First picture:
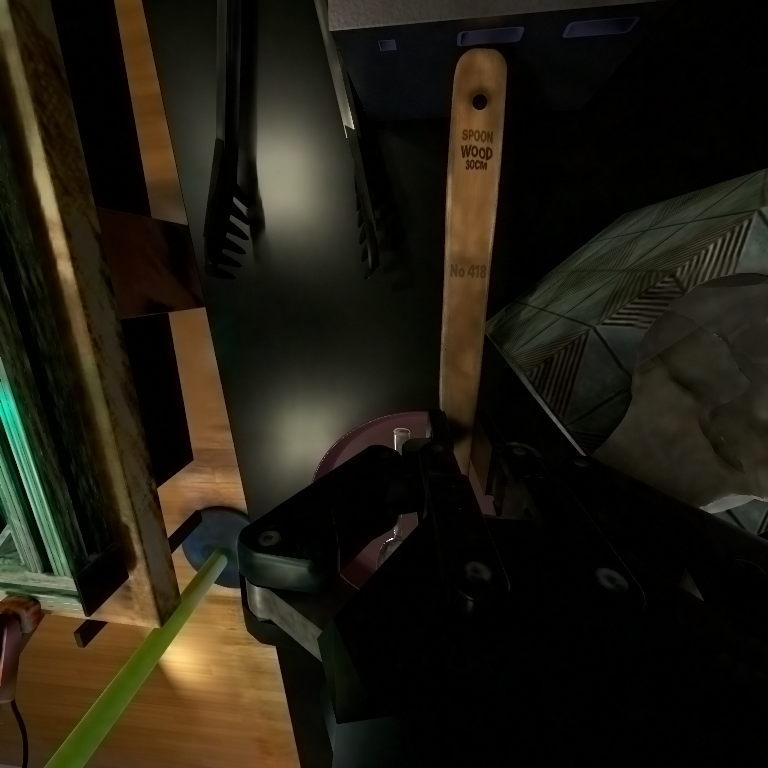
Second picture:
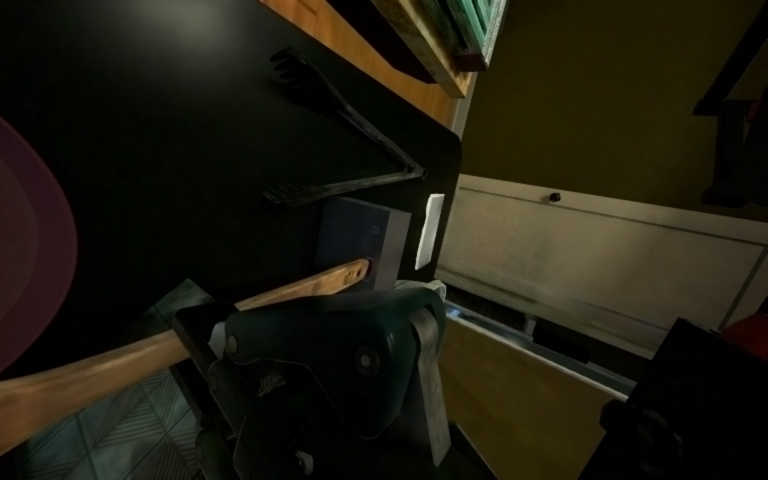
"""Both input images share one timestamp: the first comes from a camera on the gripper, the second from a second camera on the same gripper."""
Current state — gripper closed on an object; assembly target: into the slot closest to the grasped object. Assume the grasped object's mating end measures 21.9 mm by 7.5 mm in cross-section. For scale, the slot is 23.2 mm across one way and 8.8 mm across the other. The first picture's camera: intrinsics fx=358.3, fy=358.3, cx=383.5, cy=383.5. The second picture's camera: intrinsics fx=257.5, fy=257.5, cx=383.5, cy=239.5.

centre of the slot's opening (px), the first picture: (489, 36)
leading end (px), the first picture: (481, 53)
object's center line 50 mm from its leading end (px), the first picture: (473, 178)
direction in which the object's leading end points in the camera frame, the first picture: [0.05, -0.99, -0.09]
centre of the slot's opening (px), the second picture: (367, 269)
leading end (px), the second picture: (364, 267)
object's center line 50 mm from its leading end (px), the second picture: (339, 278)
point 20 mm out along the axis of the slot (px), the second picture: (355, 272)
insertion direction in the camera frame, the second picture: [0.55, -0.04, 0.84]
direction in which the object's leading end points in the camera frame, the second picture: [0.36, -0.09, 0.93]
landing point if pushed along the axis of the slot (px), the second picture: (367, 266)
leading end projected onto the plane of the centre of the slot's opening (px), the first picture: (482, 37)
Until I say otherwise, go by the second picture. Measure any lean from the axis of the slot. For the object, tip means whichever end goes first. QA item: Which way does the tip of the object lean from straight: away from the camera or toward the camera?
The tip leans 11° away from the camera.
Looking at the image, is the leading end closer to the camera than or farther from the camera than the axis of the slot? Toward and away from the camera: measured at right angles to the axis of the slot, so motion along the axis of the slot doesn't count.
closer
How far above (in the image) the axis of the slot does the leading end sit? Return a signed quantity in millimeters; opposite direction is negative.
3
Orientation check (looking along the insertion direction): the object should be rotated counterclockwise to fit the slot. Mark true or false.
True
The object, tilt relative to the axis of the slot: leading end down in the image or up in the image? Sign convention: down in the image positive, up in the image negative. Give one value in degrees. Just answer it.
-5
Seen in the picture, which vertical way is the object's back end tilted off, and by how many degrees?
Down, 5°
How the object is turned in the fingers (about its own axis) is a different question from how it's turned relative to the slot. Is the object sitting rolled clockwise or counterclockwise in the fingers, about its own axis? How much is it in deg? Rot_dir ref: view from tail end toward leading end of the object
0°
